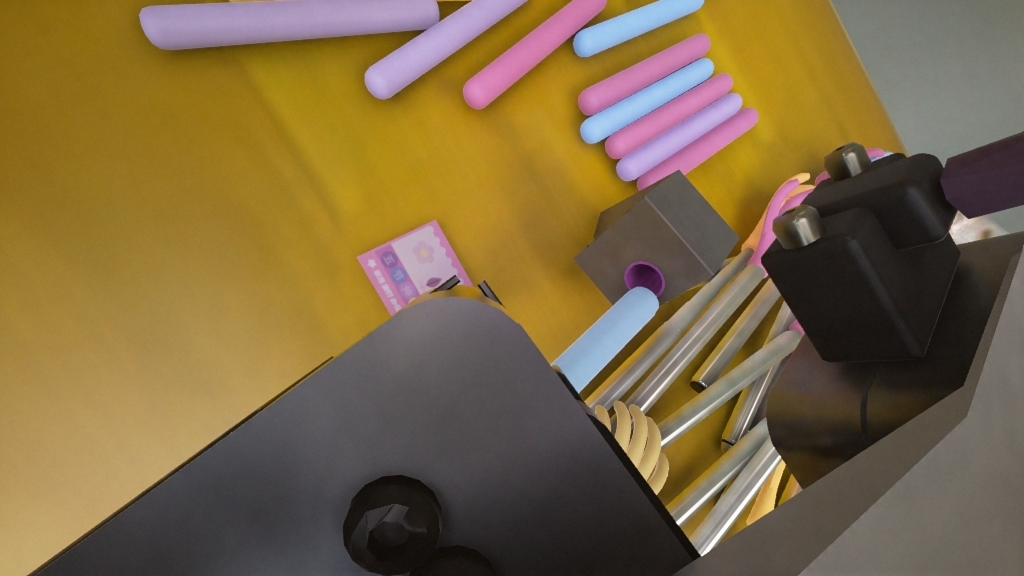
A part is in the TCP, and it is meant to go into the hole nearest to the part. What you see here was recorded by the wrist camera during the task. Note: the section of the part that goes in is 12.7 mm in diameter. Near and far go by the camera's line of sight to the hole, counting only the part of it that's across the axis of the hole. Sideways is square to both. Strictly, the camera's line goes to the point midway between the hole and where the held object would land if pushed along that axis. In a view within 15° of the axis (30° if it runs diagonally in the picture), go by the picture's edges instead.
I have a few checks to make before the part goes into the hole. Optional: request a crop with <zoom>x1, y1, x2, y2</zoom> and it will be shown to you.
<zoom>580, 240, 740, 400</zoom>
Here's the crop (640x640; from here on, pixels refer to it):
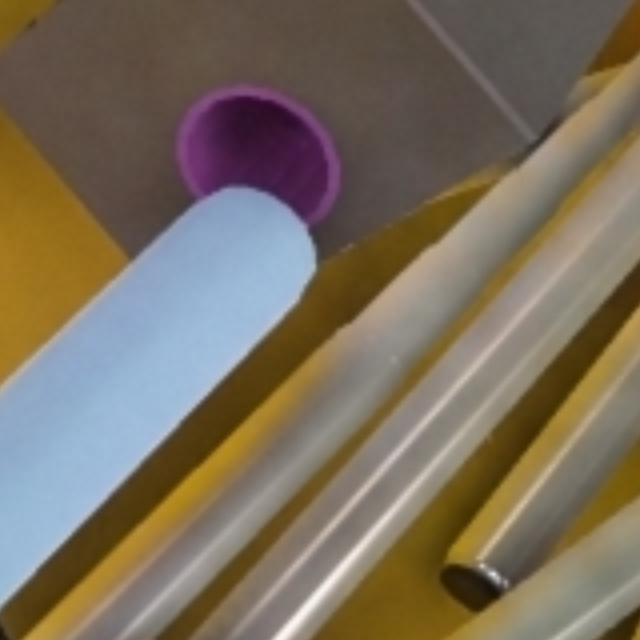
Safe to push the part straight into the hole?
No. Swing the part's tail end 3° to the right and 17° toward the viewer, pivoting on its leading end. Shift the part 5 mm to the left and 2 mm toward the viewer. Then slide it straight in.
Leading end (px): x=265, y=232
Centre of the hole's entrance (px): x=256, y=162
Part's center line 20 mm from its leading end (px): x=132, y=362
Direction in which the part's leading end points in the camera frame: [0.72, -0.57, 0.40]
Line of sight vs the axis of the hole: 36°
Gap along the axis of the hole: 5 mm
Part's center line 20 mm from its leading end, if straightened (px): x=172, y=340
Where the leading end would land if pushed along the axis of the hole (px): x=287, y=207
